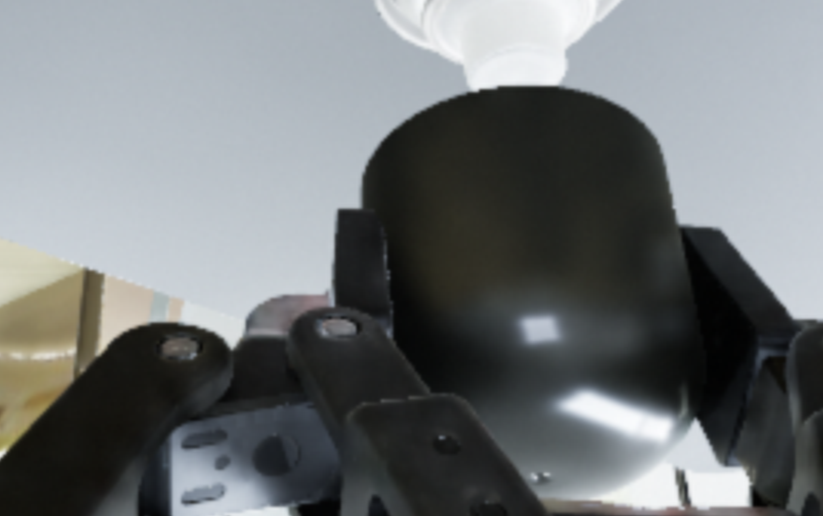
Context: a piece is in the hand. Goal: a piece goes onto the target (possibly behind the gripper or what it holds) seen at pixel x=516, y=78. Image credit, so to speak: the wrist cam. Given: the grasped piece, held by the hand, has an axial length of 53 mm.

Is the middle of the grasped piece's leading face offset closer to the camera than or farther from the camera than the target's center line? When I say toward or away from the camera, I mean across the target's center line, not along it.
Farther
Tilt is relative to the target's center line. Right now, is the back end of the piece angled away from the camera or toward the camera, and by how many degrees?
Toward the camera, 12 degrees
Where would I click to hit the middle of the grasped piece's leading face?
[510, 192]
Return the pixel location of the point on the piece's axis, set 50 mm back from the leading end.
[537, 458]
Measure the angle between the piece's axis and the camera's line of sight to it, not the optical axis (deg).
50°
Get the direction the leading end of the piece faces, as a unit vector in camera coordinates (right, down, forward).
[0.03, -0.79, 0.61]
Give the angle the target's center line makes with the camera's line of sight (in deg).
56°
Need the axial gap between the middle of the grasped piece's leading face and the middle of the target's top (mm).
21.3 mm
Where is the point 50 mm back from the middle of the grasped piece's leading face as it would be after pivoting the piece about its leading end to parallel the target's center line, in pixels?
[544, 481]
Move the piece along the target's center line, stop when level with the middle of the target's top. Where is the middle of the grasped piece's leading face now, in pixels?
[498, 89]
